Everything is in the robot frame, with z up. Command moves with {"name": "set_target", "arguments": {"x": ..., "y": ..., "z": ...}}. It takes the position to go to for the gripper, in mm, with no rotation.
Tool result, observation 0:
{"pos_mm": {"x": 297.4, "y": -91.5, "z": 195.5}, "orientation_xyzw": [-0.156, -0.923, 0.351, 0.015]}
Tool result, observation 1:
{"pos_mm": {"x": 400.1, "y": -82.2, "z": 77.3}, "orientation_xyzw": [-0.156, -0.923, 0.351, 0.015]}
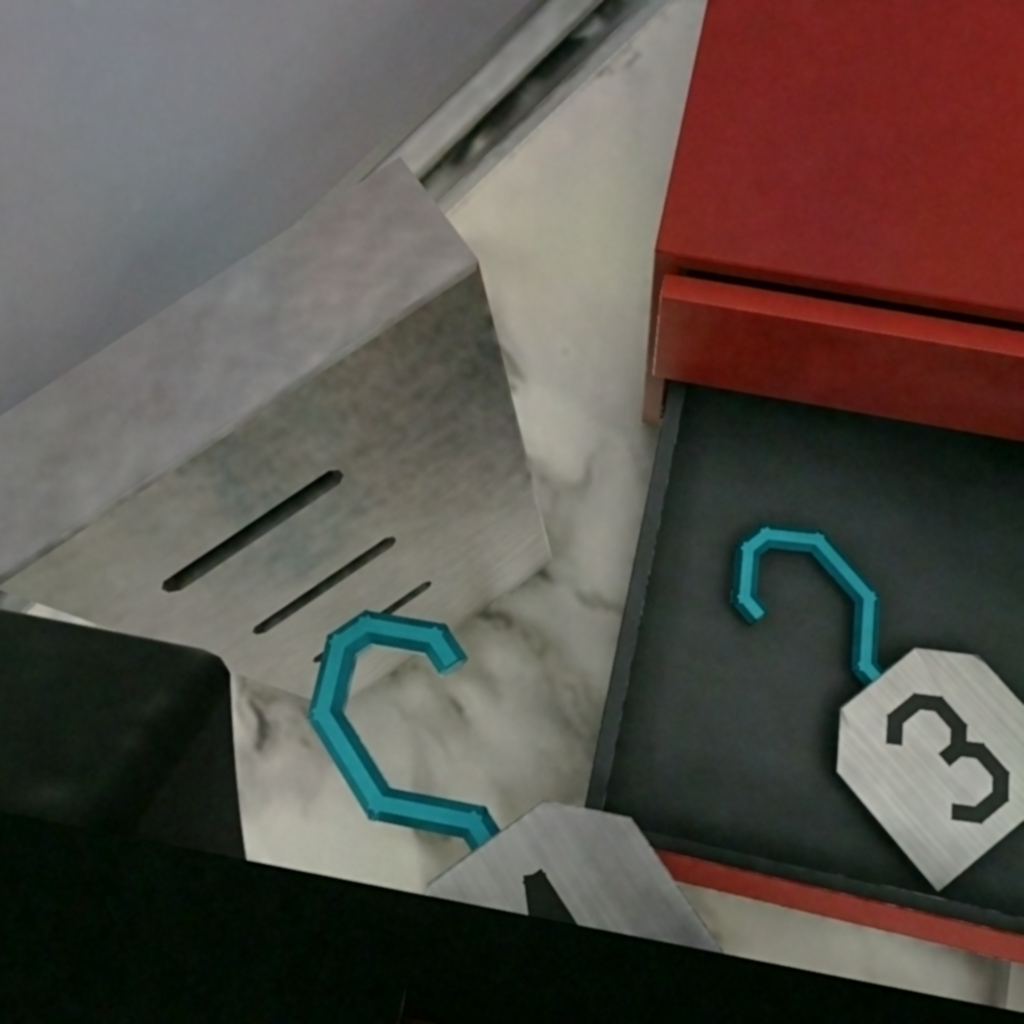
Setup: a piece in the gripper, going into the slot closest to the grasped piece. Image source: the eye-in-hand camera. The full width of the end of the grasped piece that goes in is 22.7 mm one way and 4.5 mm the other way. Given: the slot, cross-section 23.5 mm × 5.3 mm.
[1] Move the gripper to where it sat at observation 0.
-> {"name": "set_target", "arguments": {"x": 297.4, "y": -91.5, "z": 195.5}}
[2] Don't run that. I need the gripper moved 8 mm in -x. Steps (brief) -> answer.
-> Now at {"x": 400.1, "y": -82.2, "z": 77.3}
Move by {"x": -8.0, "y": 0.0, "z": 0.0}
x: 400.1 - 8.0 = 392.1
y: -82.2 + 0.0 = -82.2
z: 77.3 + 0.0 = 77.3
Final answer: {"name": "set_target", "arguments": {"x": 392.1, "y": -82.2, "z": 77.3}}
